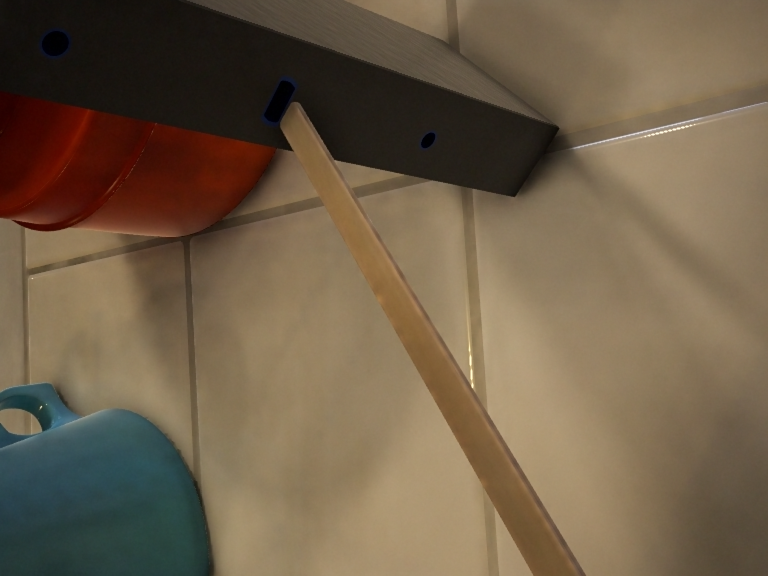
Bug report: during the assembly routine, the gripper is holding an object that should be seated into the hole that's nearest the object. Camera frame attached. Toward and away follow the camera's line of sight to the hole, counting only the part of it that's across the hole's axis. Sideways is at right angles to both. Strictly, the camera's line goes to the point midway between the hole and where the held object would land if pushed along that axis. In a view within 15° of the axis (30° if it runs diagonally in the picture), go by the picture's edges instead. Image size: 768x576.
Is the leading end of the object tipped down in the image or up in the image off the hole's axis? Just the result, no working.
up
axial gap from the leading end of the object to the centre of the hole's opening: 0.0031 m
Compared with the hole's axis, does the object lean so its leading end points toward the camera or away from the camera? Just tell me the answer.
away
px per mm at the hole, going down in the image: 6.0
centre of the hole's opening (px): (279, 101)
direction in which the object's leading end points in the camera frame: [-0.39, -0.68, 0.61]
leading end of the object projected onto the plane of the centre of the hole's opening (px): (278, 104)
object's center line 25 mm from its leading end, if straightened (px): (377, 197)
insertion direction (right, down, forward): [-0.59, -0.61, 0.53]
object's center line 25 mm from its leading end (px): (344, 208)
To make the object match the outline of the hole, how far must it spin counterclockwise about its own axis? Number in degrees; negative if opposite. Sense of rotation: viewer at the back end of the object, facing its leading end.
-2
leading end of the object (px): (288, 113)
